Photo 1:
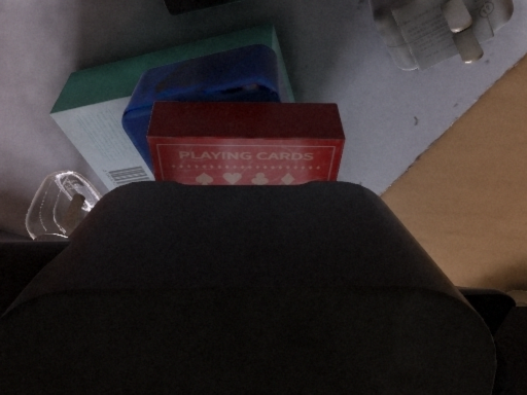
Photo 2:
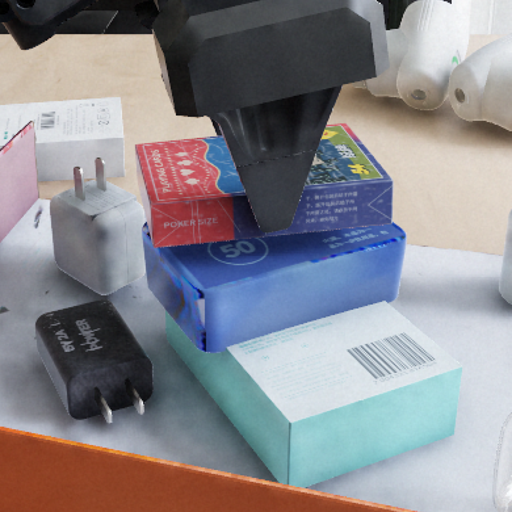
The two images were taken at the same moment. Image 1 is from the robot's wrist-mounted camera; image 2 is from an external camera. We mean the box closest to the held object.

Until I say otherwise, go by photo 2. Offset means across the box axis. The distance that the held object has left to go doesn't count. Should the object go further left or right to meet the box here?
right
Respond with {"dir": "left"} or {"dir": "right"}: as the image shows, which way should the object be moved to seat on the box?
{"dir": "right"}
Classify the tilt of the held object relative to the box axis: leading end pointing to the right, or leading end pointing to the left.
Right
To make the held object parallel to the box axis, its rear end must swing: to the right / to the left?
Right
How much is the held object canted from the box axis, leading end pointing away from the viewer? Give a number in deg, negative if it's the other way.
-2.9
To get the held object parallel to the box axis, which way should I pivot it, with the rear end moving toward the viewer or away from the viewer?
Toward
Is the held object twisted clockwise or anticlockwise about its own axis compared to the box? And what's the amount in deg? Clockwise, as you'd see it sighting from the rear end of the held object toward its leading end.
17.5° clockwise
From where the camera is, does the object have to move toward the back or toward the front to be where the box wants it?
front
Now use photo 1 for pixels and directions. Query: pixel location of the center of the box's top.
[231, 186]
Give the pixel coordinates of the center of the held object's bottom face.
[245, 194]
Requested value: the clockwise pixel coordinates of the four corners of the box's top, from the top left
[111, 115], [273, 79], [322, 240], [204, 256]
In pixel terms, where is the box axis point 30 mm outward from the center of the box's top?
[225, 245]
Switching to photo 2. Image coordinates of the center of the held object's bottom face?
[256, 202]
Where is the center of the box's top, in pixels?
[271, 227]
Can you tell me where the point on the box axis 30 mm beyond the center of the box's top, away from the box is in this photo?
[272, 158]
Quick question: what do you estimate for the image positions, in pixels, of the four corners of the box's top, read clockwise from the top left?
[134, 220], [329, 173], [416, 235], [200, 294]
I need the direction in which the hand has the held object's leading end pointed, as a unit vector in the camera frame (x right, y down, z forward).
[0.08, 0.92, 0.38]
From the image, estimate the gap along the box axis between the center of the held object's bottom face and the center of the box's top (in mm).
8.2
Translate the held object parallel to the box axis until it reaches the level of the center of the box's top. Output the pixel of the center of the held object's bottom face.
[256, 221]
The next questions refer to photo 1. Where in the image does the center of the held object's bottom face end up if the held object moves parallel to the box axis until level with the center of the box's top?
[246, 179]
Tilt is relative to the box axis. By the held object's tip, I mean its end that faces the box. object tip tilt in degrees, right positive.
-3.1
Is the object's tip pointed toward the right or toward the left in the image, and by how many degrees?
Toward the left, 3.1°
